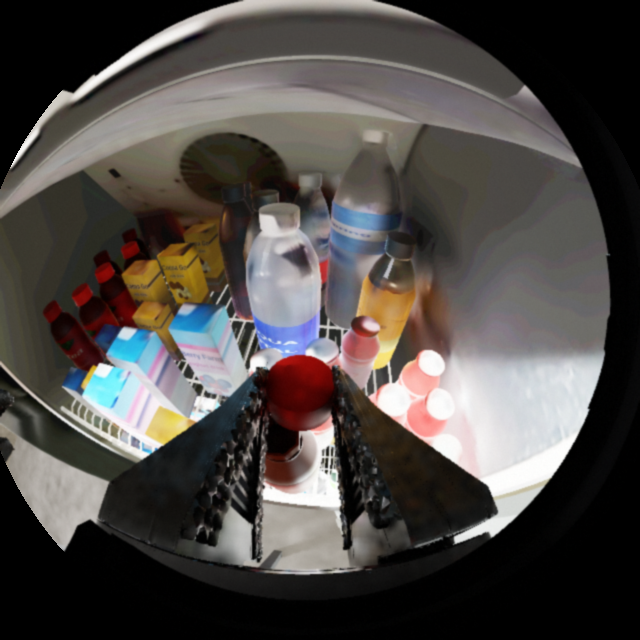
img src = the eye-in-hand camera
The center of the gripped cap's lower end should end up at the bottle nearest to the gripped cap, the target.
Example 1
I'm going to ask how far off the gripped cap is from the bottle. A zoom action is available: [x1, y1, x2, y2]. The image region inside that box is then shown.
[200, 340, 360, 500]
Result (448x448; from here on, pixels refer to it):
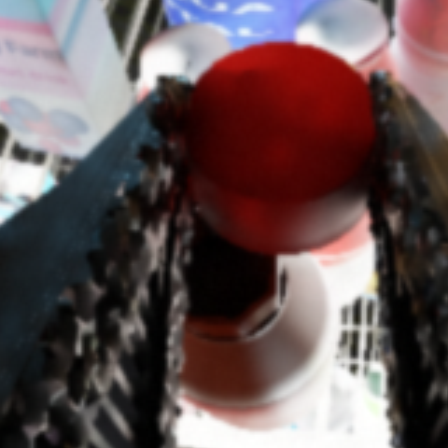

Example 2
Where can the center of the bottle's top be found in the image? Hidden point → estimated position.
(216, 265)

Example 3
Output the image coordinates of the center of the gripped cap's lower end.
(282, 168)

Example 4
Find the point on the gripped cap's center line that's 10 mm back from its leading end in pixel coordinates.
(281, 135)

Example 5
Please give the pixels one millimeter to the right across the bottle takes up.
5.2

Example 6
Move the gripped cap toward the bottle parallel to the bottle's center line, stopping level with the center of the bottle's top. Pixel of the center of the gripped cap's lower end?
(286, 224)

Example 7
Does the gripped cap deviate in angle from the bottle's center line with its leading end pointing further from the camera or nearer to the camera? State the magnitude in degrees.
4 deg nearer

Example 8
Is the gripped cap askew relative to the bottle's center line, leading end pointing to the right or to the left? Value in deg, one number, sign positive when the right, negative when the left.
-1

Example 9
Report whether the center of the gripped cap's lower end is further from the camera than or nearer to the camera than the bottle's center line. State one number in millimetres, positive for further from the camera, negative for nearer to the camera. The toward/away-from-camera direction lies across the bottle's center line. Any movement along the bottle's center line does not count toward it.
6

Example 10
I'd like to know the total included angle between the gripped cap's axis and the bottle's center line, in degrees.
4
